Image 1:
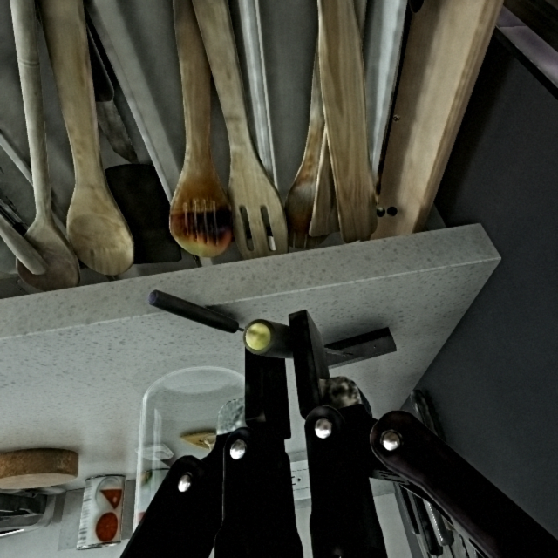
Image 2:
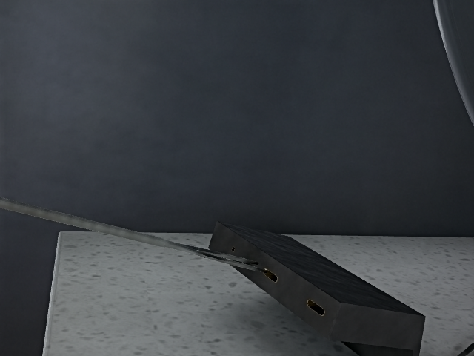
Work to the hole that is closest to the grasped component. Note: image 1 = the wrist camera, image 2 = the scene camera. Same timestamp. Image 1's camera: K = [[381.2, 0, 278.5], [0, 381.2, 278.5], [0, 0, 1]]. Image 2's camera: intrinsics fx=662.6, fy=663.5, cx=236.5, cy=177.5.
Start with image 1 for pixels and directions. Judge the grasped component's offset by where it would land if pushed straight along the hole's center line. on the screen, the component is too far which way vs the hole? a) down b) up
a

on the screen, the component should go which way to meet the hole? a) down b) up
b

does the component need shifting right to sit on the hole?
no

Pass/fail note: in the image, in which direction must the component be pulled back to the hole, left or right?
Left

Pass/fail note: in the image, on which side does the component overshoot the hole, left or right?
Right

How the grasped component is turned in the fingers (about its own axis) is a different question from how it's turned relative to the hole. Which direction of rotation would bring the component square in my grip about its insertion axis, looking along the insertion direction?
Counterclockwise

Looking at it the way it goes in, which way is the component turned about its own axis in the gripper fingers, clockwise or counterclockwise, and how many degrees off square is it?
5.7° clockwise

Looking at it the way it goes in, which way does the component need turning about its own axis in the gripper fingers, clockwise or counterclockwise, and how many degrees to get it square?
5.7° counterclockwise

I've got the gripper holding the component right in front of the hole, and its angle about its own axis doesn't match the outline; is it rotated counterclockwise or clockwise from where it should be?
It's rotated 6.1° clockwise from where it should be.

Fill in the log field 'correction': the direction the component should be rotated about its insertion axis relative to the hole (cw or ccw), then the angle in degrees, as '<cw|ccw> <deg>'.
ccw 6.1

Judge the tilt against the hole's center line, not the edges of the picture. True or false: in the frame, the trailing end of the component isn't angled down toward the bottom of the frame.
False
